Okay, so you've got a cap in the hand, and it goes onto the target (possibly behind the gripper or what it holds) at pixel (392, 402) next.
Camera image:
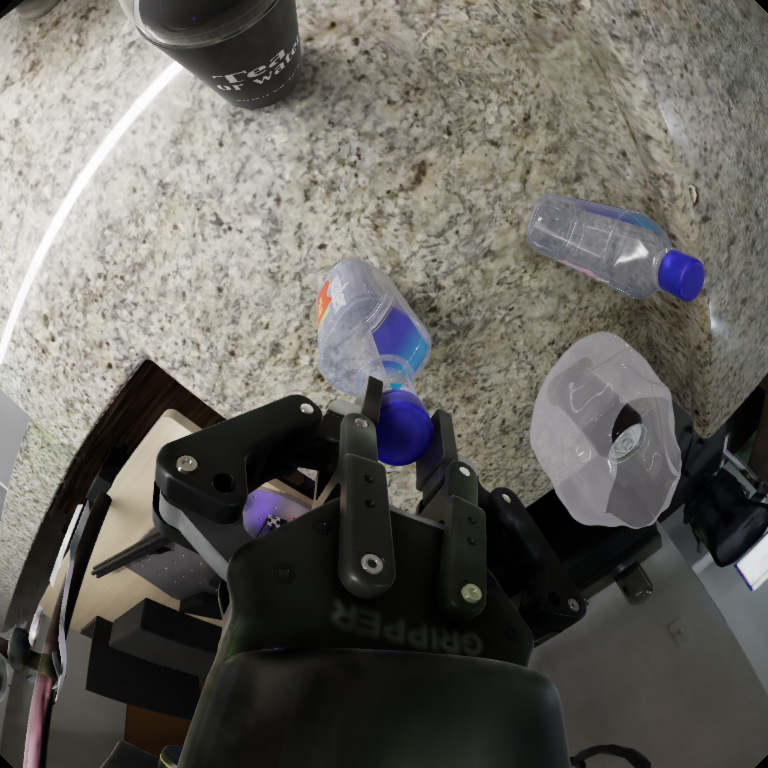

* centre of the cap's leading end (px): x=395, y=420
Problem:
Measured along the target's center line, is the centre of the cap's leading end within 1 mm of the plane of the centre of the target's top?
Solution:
no
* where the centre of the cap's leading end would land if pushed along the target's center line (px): x=391, y=407
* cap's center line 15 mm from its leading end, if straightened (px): x=402, y=440
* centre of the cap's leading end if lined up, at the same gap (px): x=396, y=414
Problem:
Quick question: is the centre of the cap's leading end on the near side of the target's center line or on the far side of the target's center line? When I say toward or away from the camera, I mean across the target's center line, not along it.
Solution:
far side
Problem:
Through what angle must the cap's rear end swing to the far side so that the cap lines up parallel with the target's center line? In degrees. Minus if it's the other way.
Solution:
19
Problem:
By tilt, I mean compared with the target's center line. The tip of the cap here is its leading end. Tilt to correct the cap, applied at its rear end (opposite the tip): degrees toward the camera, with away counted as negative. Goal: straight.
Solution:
-19°
